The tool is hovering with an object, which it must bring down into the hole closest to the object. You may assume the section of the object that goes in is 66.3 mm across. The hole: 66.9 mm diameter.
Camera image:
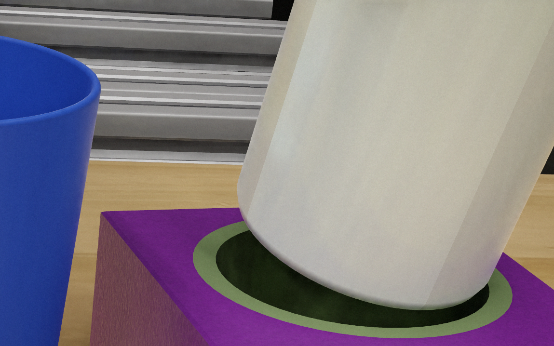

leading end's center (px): [360, 236]
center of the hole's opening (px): [352, 271]
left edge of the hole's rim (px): [216, 252]
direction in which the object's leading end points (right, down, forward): [-0.30, 0.84, 0.46]
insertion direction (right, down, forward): [-0.11, 0.94, 0.32]
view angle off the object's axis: 62 degrees
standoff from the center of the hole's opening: 9 mm
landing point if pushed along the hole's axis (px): [355, 271]
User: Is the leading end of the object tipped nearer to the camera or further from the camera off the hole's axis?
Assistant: further
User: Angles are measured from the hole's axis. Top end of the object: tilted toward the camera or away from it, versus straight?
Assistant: Toward
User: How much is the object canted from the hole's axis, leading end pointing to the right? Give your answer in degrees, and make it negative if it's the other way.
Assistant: -12
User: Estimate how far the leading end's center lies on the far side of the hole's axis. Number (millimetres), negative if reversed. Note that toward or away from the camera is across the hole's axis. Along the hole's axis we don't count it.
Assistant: 1
